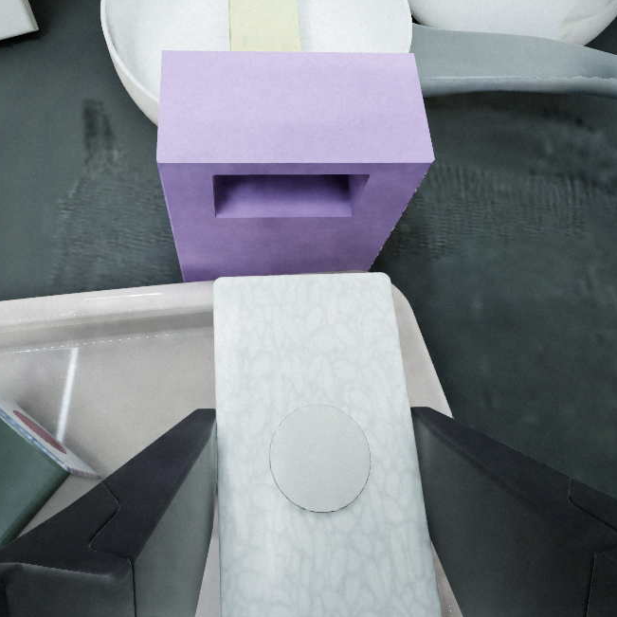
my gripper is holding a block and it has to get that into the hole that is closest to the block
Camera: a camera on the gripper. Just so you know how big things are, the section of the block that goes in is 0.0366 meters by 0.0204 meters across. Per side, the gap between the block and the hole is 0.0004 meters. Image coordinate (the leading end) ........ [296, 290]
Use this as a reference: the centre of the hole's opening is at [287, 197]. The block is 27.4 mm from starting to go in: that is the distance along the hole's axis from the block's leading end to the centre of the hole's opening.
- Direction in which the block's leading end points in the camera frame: [-0.05, -0.92, 0.40]
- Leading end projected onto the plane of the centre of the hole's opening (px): [289, 184]

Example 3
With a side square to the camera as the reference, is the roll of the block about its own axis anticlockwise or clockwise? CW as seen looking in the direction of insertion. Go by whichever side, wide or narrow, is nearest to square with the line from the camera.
Clockwise

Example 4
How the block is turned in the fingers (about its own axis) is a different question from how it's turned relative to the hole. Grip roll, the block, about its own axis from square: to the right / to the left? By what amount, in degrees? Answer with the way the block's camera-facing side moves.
4 degrees right

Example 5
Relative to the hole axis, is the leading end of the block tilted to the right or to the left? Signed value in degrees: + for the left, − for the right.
1

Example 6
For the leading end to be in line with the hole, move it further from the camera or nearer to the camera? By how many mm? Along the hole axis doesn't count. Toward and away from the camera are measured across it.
6.4 mm further

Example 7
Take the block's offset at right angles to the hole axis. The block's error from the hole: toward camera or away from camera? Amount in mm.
Toward camera, 6.4 mm.

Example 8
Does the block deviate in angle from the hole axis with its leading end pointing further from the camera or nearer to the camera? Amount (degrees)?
1 degree nearer
